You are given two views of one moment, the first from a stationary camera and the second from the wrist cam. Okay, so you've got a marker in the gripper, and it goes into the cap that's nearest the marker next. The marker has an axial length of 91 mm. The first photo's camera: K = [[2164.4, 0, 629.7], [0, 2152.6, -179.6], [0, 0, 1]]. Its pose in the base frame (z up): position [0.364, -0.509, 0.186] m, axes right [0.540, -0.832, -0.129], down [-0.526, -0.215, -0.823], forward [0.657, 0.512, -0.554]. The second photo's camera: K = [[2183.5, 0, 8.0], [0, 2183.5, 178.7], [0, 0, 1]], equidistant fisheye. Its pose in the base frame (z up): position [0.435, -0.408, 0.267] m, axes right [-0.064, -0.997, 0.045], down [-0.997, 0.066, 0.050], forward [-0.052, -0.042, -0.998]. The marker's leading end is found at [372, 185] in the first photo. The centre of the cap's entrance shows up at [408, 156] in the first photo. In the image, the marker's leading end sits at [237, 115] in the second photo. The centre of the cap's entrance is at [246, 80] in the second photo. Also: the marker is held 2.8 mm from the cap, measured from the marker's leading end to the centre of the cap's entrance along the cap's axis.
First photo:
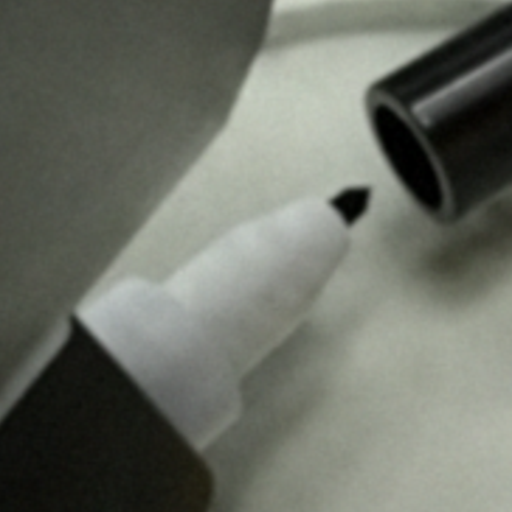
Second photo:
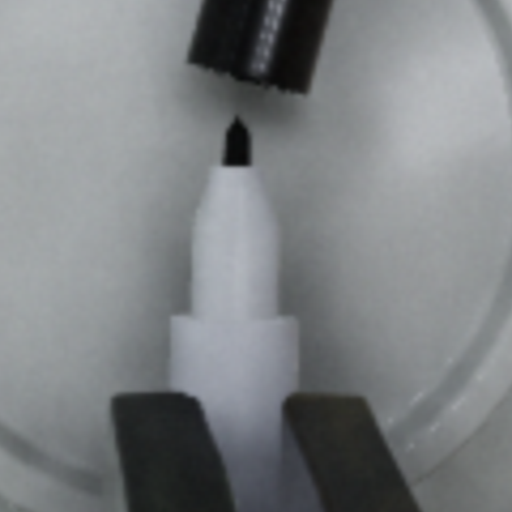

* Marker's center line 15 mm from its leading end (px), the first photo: [190, 339]
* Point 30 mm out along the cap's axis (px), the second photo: [144, 446]
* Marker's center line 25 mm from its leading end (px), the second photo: [231, 431]
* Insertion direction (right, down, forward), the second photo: [0.26, -0.96, -0.04]
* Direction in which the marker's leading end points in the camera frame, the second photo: [0.01, -1.00, -0.01]
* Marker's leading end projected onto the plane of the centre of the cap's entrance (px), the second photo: [246, 81]
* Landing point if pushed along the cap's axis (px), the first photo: [410, 162]

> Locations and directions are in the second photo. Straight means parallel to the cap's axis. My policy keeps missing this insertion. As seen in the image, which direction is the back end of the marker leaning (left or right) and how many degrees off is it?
Right, 15 degrees

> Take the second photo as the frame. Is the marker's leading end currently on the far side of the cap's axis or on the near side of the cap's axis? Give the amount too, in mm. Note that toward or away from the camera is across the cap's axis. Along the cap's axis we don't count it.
0 mm
